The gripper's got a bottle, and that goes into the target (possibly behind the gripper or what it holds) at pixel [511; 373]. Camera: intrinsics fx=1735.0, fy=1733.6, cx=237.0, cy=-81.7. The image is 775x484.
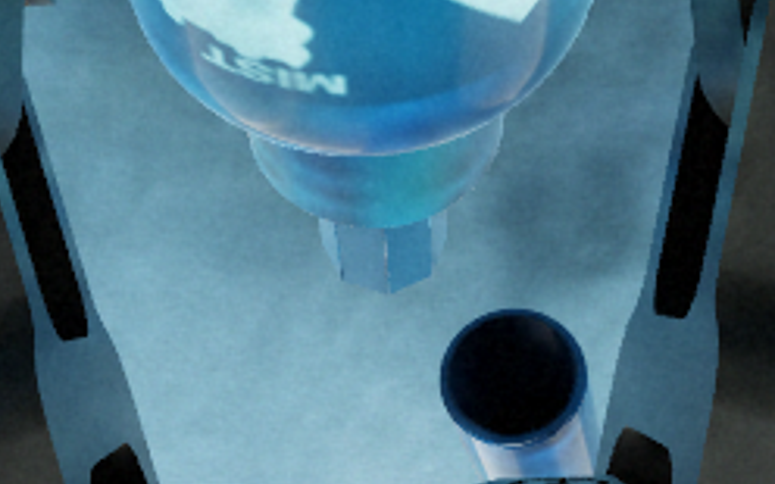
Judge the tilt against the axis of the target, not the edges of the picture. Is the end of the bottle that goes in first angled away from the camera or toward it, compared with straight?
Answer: away
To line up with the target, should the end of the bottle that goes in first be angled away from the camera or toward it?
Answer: toward
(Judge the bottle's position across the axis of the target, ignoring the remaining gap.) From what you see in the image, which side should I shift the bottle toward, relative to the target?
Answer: The right
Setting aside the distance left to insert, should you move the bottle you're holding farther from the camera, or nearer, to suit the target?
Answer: Nearer
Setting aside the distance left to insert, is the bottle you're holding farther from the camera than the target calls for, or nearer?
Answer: Farther
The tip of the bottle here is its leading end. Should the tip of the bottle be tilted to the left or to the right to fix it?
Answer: The tip should be tilted to the right.
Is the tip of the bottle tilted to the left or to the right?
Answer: The tip is tilted to the left.
